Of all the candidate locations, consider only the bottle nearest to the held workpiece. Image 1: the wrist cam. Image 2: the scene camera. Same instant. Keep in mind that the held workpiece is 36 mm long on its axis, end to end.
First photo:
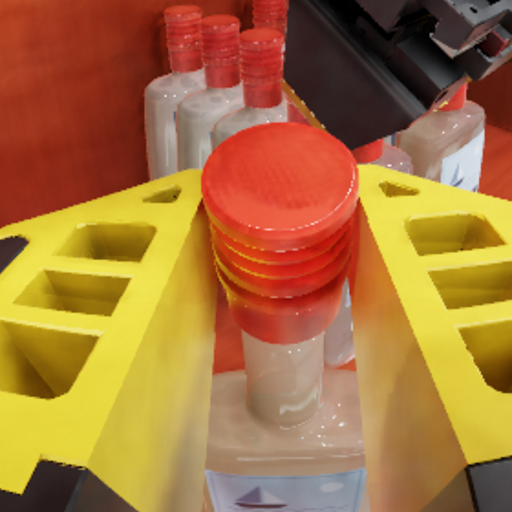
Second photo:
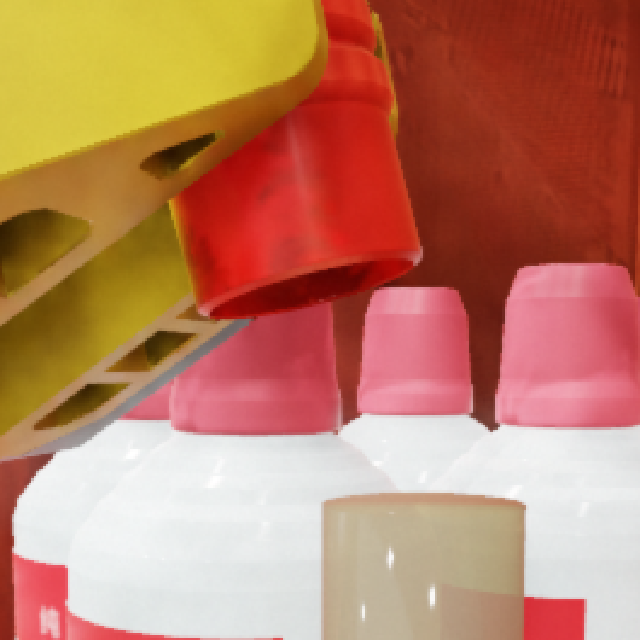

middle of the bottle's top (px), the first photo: (283, 323)
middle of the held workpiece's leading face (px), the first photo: (284, 297)
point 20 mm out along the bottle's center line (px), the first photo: (281, 259)
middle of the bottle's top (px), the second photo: (423, 503)
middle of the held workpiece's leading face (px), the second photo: (312, 290)
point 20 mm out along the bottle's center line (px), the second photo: (425, 278)
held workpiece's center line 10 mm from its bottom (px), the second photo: (284, 181)
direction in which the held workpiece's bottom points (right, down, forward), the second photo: [0.25, 0.97, 0.05]
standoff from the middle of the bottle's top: 19.0 mm
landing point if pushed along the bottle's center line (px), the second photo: (312, 500)
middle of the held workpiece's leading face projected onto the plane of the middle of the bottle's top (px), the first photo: (286, 358)
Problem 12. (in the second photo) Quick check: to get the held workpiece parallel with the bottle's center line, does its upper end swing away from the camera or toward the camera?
toward
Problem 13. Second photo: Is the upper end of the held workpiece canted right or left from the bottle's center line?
left
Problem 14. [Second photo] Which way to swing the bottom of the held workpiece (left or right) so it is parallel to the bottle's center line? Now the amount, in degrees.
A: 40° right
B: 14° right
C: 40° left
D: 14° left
D
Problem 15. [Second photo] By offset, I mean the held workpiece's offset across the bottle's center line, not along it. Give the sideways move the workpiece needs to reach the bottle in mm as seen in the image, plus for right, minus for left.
+10.1 mm
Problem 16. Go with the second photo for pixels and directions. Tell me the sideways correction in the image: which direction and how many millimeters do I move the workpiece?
Right, 10.1 mm
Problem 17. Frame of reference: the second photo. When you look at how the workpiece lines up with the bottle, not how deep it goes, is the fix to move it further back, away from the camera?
No
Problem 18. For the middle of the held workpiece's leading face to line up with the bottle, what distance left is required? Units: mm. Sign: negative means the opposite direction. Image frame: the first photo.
0.5
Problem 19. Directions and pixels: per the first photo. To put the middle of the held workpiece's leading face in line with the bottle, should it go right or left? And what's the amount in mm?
left, 0.5 mm
